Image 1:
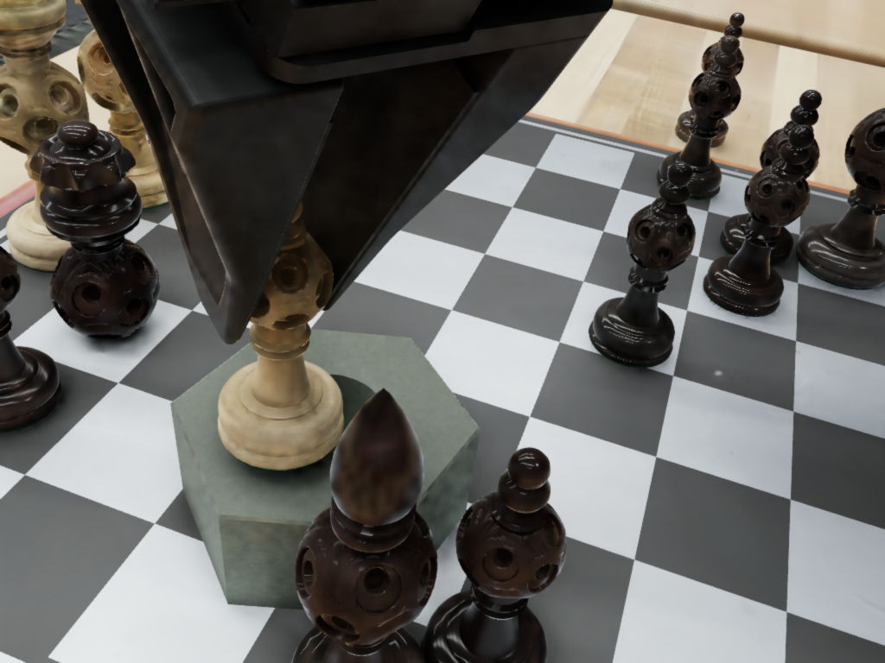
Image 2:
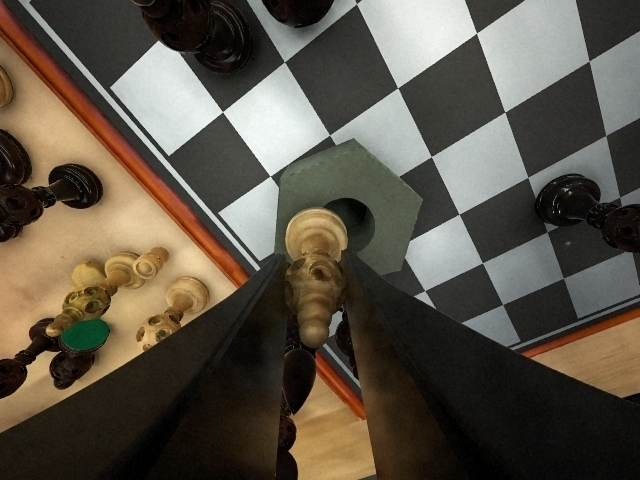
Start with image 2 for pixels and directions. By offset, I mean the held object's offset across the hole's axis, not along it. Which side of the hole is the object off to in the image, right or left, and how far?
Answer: Left, 13.2 mm
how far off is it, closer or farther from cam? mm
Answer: farther, 1.1 mm
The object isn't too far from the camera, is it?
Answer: Yes, it is.
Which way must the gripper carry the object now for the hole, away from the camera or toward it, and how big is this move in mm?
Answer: Toward the camera, 1.1 mm.
